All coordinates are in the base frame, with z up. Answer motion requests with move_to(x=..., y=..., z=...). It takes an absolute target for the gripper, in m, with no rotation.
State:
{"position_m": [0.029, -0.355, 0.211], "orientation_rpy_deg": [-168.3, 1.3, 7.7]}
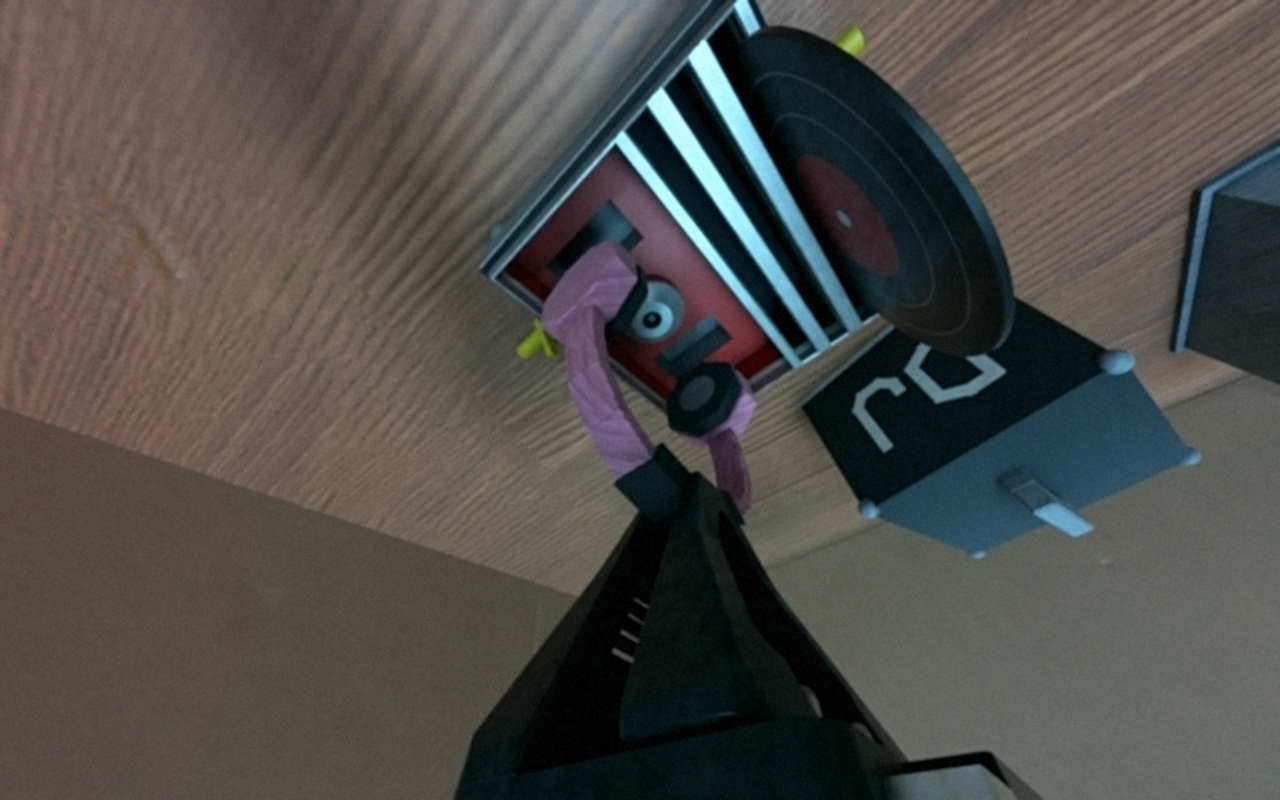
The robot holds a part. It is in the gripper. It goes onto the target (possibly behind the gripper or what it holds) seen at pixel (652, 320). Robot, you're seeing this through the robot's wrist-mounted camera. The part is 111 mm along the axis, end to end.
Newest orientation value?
[-168.3, 1.3, 7.7]
